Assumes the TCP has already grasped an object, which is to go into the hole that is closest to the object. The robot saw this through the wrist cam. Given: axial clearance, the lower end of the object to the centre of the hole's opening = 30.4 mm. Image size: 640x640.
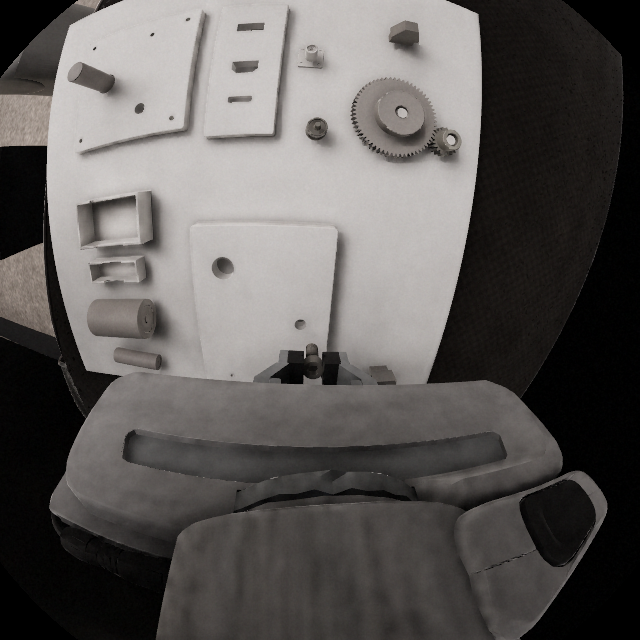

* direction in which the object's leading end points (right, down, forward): [-0.05, -0.38, 0.92]
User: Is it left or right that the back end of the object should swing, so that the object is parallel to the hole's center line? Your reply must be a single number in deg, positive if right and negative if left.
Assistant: 1
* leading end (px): [311, 348]
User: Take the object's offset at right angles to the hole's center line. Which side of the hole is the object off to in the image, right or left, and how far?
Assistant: Right, 7.3 mm
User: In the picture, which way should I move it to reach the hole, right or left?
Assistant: left
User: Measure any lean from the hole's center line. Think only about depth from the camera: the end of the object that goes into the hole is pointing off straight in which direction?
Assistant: Away from the camera
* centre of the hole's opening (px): [300, 324]
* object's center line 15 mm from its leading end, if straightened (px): [313, 360]
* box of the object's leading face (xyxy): [305, 342, 317, 353]
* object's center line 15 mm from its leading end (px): [312, 359]
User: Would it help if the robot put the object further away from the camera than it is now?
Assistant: No
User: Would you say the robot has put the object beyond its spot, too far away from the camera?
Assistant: Yes
